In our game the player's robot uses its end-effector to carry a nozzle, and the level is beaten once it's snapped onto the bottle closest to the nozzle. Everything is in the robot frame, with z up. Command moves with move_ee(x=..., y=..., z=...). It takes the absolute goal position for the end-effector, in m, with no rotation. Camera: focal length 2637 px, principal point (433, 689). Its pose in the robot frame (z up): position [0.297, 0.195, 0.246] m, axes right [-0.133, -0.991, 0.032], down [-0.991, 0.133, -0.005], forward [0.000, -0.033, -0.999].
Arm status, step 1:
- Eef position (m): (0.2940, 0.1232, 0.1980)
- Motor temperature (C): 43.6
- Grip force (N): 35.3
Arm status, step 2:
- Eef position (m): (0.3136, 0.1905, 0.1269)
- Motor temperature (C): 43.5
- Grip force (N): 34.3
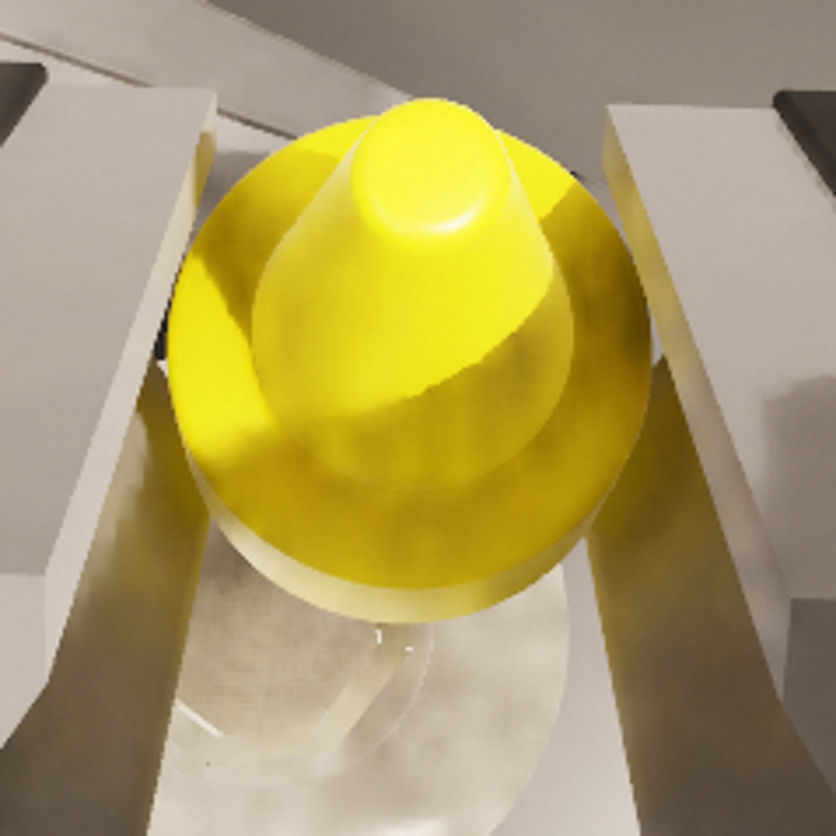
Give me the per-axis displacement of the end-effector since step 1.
(0.0196, 0.0673, -0.0711)
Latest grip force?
34.3 N
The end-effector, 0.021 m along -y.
move_ee(x=0.3136, y=0.1695, z=0.1269)
